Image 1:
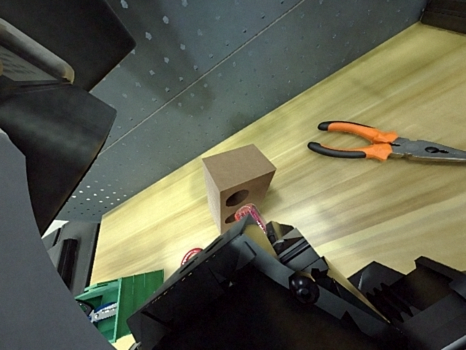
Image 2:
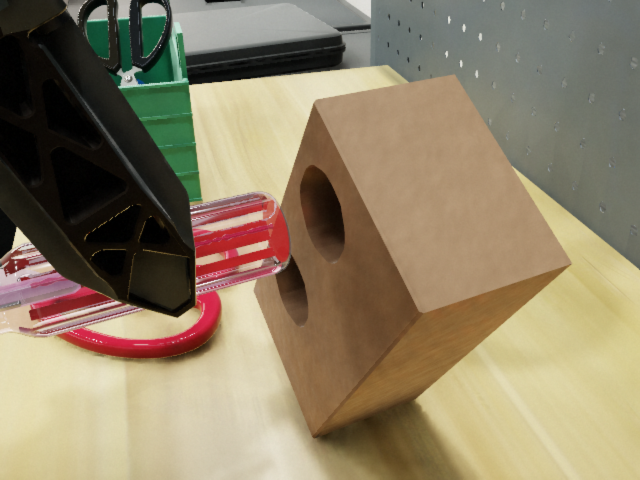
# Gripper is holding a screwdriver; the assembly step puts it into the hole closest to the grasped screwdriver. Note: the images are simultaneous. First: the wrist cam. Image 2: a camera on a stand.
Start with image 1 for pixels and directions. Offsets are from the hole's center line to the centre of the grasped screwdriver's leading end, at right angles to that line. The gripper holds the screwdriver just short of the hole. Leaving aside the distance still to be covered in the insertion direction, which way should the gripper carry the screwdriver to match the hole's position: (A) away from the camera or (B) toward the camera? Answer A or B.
B
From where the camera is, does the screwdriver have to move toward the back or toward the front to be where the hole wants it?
front
